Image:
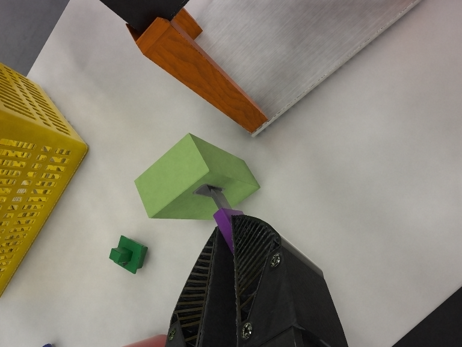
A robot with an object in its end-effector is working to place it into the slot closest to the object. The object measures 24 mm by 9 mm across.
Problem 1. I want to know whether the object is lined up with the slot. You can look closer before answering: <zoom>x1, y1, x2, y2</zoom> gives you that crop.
<zoom>170, 150, 270, 250</zoom>
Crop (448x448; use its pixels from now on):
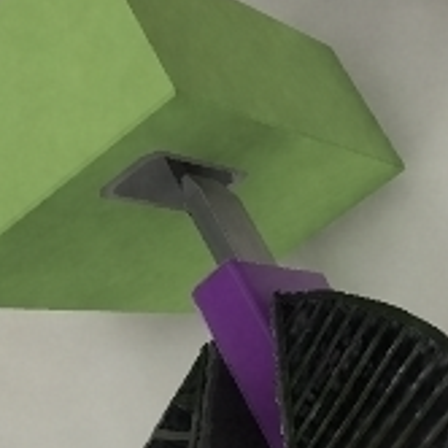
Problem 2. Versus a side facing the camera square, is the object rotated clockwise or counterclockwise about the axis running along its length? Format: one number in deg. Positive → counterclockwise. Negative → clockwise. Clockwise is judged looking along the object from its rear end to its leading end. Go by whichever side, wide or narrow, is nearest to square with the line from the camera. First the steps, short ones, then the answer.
Across its leading end, its midline runs from [194, 183] to [204, 174]
Square to the camera, that would run from [192, 182] to [205, 175]
So it's rolled about 26° counterclockwise
So: 26
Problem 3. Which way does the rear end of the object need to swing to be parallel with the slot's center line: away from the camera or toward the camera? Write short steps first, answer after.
Leading end at [199, 178]
20 mm back along its center line: [262, 290]
If it were straight, that would be at [262, 296]
The difference has a component of 4.0 px toward the camera
At about 1.97 px/mm, that's 4.0 / 1.97 = 2.0 mm
Its rear end leans asin(2.0 / 20) = 6° that way, so its leading end points away from the camera
So: Away
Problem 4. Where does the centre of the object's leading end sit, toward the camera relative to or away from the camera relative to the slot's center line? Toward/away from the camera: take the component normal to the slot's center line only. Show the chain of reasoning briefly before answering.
Leading end at [199, 178], slot at [177, 183]
Gap along the axis ≈ 2.3 mm
Pushed straight in, it lands at [192, 165]
Its miss has a component of 9.4 px toward the camera
Scale that way ≈ 2.57 px/mm
Offset = 9.4 / 2.57 = 3.7 mm
So: Toward
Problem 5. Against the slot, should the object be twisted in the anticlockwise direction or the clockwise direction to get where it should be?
clockwise
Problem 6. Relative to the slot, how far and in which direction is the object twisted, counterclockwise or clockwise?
It's twisted 3° counterclockwise.
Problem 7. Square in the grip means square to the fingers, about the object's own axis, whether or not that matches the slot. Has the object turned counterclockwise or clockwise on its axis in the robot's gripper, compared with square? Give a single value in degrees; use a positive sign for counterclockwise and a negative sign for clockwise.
-2
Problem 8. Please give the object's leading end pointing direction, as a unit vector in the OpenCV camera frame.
[-0.47, -0.74, 0.48]
